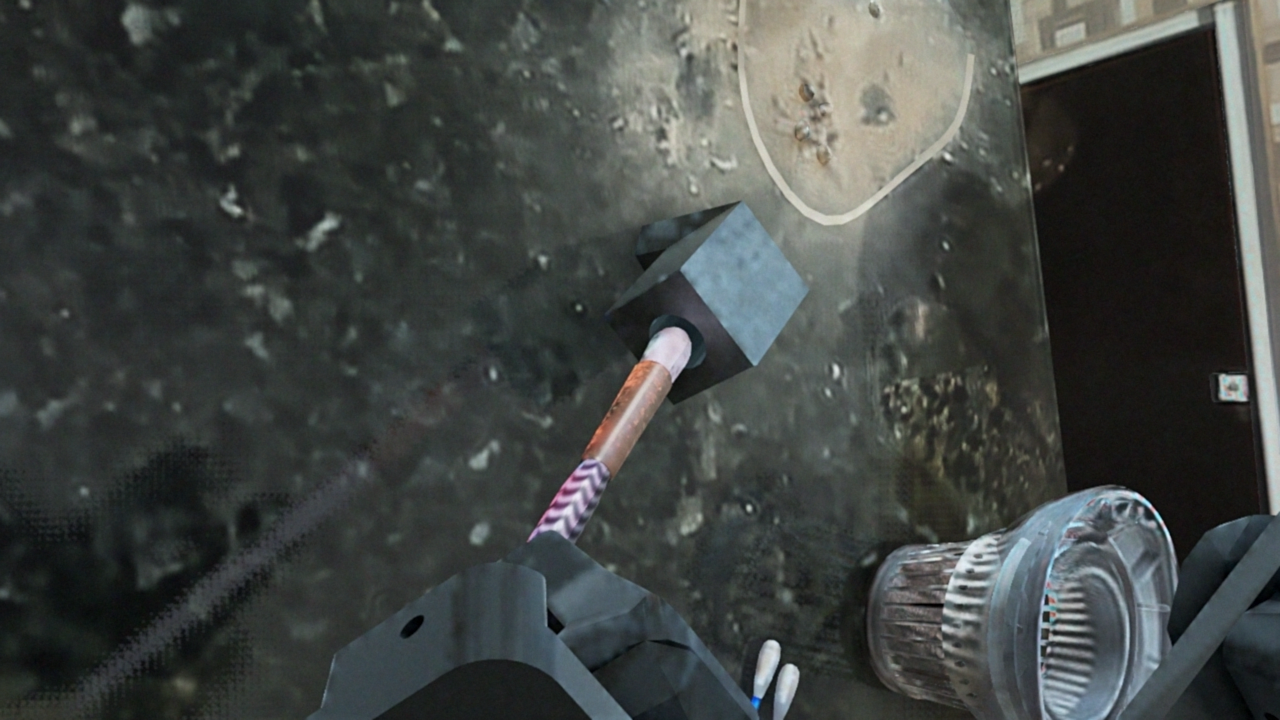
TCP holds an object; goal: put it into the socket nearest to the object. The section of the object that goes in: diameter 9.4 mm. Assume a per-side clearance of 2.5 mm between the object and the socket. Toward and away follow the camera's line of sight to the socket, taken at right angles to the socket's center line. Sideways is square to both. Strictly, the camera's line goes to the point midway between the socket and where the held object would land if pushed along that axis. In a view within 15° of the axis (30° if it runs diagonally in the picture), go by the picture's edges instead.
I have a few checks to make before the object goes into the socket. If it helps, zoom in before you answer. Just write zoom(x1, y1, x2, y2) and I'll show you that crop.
zoom(590, 250, 770, 430)
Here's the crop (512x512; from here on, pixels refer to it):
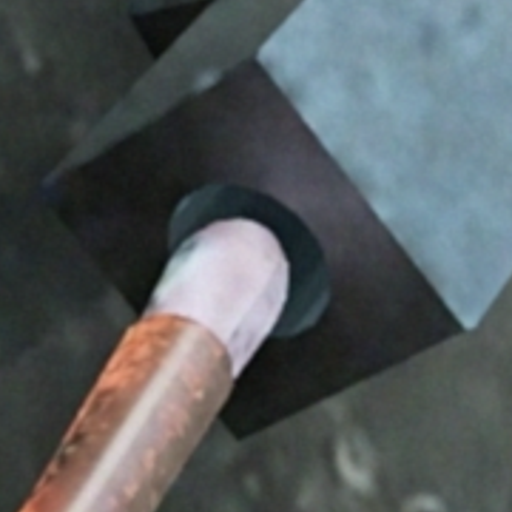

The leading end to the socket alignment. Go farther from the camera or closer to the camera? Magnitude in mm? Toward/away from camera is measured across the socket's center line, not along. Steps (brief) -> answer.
Leading end at (254, 239), socket at (248, 261)
Gap along the axis ≈ 0.8 mm
Pushed straight in, it lands at (259, 233)
Its miss has a component of 28.2 px closer to the camera
Scale that way ≈ 9.16 px/mm
Offset = 28.2 / 9.16 = 3.1 mm
So: farther, 3.1 mm

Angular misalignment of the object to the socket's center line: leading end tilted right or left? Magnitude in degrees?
left, 6°

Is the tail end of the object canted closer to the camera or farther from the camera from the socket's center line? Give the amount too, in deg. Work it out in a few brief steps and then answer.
Leading end at (254, 239)
30 mm back along its center line: (108, 476)
If it were straight, that would be at (81, 447)
The difference has a component of 6.2 px farther from the camera
At about 9.27 px/mm, that's 6.2 / 9.27 = 0.7 mm
Its tail end leans asin(0.7 / 30) = 1° that way, so its leading end points closer to the camera
So: farther, 1°

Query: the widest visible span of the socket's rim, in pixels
181 px

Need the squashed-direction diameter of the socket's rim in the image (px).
132 px

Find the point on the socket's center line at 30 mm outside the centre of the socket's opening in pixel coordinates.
(76, 469)

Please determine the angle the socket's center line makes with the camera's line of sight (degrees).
42°
